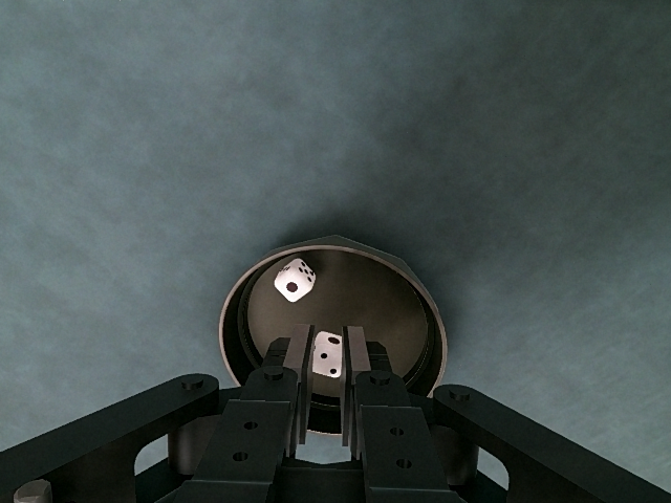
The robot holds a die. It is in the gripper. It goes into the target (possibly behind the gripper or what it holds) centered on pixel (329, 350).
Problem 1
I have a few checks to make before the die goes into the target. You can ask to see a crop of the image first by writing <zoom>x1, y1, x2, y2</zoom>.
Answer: <zoom>150, 50, 520, 420</zoom>
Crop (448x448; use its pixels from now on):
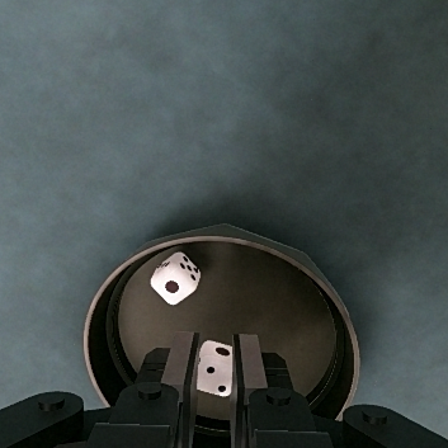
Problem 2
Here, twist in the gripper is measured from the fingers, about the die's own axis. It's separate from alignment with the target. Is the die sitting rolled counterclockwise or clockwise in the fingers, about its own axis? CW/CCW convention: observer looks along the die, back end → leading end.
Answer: clockwise
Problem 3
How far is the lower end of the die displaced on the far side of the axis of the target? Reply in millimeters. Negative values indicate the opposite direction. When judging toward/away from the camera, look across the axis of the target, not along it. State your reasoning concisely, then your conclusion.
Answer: Leading end at (216, 357), target at (217, 363)
Gap along the axis ≈ 5.0 mm
Pushed straight in, it lands at (219, 347)
Its miss has a component of 16.3 px closer to the camera
Scale that way ≈ 2.79 px/mm
Offset = 16.3 / 2.79 = 5.8 mm
Answer: -5.8
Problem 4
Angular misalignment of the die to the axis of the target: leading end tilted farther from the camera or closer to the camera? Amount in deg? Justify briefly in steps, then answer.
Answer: If it were straight, the die would be seen about 36° from end-on
It's seen about 32° from end-on
Its back end leans 36 - 32 = 4° closer to the camera, so its leading end points farther from the camera
Answer: farther, 4°
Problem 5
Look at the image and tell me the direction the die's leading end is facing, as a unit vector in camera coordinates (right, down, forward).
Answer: [0.00, -0.35, 0.94]
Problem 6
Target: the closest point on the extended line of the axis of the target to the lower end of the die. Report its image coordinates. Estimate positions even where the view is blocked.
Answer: (215, 373)
